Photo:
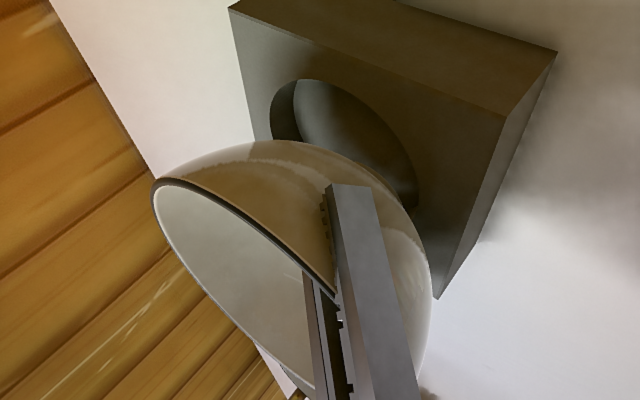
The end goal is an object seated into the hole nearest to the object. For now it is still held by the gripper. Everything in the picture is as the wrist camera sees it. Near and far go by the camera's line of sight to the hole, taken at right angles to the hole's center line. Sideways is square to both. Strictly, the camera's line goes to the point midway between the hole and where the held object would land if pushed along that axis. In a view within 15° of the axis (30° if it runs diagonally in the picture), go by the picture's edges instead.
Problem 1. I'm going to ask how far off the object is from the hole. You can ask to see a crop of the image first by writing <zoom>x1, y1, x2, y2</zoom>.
<zoom>190, 0, 580, 390</zoom>
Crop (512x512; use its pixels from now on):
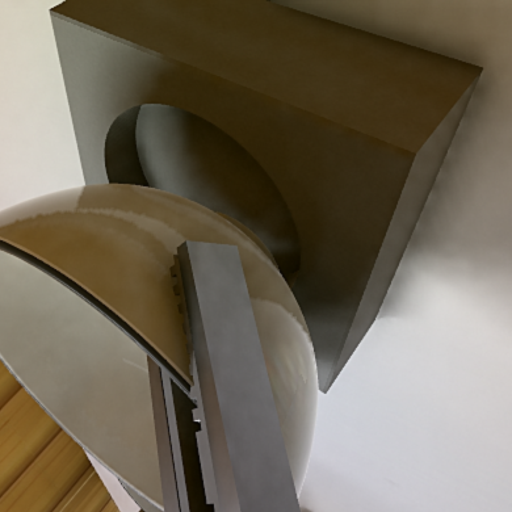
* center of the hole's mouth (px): (193, 214)
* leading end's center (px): (228, 259)
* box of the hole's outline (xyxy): [104, 104, 299, 305]
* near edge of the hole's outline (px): (247, 150)
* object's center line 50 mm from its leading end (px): (128, 368)
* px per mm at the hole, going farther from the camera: 1.7
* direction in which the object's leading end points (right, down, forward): [0.62, -0.62, 0.49]
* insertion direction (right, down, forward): [0.62, -0.62, 0.48]
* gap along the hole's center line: 2.6 mm
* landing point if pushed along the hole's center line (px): (232, 254)
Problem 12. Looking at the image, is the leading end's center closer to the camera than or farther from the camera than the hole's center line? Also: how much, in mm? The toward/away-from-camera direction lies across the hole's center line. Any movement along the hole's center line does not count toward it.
farther, 0.9 mm
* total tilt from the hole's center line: 0.4°
